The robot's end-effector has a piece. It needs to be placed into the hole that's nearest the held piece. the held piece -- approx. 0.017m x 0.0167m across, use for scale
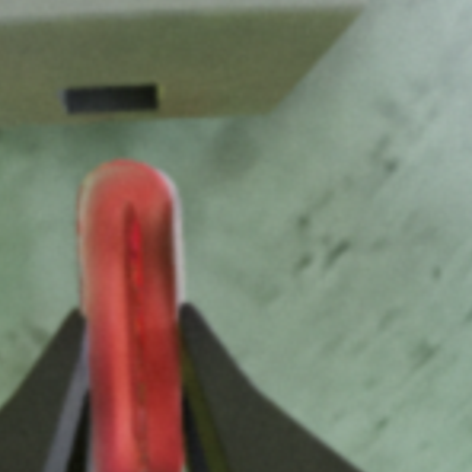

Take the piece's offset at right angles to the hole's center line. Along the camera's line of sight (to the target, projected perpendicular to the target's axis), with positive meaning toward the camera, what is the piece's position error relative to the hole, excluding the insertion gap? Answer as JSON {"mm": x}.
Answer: {"mm": -7.6}
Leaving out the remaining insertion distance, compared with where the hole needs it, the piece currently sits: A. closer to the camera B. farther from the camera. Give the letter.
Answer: B
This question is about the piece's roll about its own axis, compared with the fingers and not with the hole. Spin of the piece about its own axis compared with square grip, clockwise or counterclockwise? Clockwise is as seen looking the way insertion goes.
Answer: counterclockwise
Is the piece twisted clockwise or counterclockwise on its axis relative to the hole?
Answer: counterclockwise
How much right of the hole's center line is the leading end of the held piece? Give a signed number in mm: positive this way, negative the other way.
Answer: 2.8
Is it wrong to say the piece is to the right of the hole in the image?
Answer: No
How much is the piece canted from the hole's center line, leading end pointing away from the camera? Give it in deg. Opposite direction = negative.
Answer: -5
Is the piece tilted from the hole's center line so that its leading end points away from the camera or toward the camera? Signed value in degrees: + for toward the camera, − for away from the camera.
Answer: 5
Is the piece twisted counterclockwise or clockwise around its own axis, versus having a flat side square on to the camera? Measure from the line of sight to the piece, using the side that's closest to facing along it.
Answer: counterclockwise
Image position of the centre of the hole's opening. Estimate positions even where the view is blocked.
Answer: (110, 100)
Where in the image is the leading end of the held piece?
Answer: (129, 162)
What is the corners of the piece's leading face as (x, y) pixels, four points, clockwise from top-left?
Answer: (93, 160), (148, 158), (160, 164), (112, 166)
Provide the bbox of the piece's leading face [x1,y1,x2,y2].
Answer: [93, 158, 160, 166]
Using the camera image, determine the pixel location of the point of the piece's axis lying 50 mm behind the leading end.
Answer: (139, 421)
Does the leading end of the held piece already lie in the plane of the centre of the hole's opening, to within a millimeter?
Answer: no
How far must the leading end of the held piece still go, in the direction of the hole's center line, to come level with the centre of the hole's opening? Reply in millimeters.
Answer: 10.1 mm
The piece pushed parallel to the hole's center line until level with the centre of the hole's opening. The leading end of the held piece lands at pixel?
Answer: (126, 109)
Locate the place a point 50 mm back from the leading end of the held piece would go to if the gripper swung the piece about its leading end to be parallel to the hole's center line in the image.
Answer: (142, 427)
